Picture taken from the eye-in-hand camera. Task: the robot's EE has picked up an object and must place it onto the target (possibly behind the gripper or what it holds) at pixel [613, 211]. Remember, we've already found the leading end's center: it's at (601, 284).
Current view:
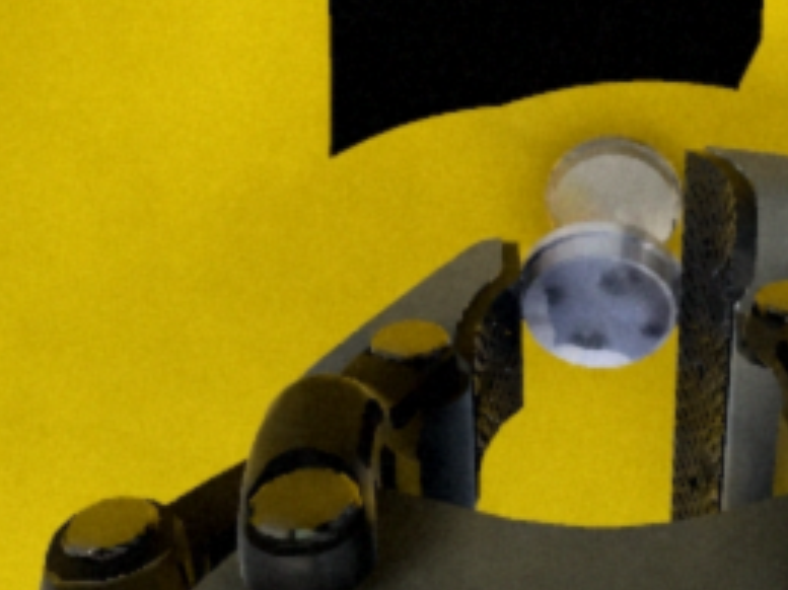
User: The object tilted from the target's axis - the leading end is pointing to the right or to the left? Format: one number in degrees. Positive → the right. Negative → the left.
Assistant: 0
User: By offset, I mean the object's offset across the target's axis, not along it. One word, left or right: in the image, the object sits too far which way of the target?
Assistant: left
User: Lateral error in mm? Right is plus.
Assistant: -1.4 mm
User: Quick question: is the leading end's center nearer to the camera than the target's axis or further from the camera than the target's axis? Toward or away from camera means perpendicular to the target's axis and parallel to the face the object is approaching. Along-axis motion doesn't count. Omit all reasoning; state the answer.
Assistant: Nearer
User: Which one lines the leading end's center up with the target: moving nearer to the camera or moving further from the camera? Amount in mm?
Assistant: 4.7 mm further
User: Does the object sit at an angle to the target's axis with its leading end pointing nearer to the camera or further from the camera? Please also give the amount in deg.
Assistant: 12° nearer
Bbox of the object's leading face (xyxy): [517, 218, 685, 344]
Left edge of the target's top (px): (550, 209)
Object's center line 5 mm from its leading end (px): (600, 306)
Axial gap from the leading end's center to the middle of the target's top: 36.1 mm
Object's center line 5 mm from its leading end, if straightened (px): (600, 301)
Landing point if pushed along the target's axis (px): (606, 188)
